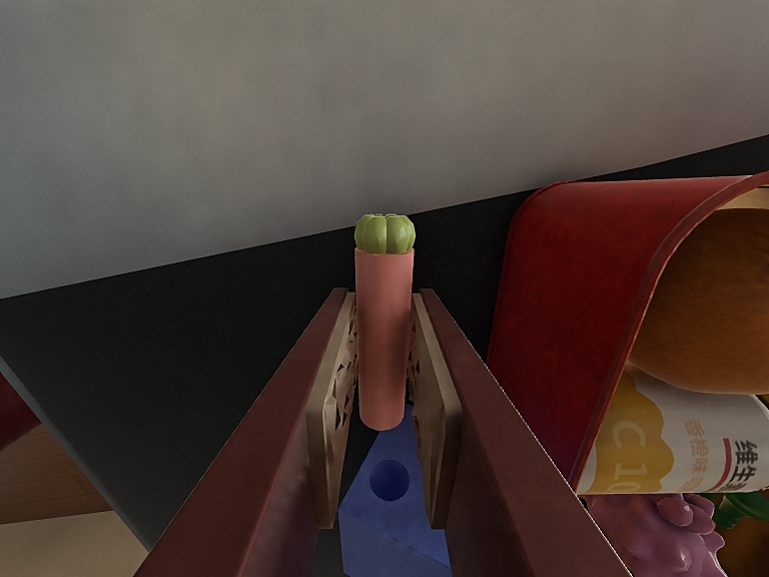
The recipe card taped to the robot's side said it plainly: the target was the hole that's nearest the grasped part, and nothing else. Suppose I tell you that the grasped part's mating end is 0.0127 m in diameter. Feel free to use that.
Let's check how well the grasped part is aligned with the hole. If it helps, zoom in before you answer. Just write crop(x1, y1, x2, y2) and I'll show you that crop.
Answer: crop(190, 137, 630, 577)
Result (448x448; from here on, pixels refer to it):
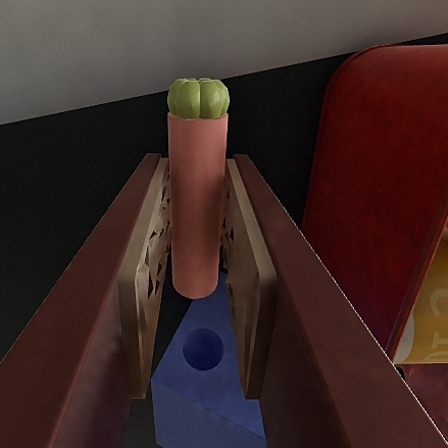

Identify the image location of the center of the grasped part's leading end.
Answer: (195, 283)

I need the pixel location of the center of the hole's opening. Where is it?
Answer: (203, 347)

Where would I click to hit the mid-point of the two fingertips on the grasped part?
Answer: (196, 197)

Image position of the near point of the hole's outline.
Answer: (203, 370)

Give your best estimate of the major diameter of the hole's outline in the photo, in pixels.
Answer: 42 px

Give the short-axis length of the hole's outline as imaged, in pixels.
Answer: 41 px

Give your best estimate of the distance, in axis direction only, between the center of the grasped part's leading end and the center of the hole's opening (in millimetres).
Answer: 33.6 mm

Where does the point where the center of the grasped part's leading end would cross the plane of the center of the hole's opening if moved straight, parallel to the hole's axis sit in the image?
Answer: (195, 363)

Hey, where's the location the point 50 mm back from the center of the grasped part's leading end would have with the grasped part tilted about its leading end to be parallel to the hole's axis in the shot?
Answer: (195, 104)

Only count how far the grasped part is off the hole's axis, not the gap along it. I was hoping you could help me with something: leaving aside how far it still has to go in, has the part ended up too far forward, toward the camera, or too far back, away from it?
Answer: forward

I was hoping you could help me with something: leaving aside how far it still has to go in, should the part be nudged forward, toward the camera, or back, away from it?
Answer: back

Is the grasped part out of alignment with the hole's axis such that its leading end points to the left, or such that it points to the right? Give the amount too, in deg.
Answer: left, 1 degree

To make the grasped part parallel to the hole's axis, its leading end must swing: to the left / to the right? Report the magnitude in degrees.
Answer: right, 1 degree
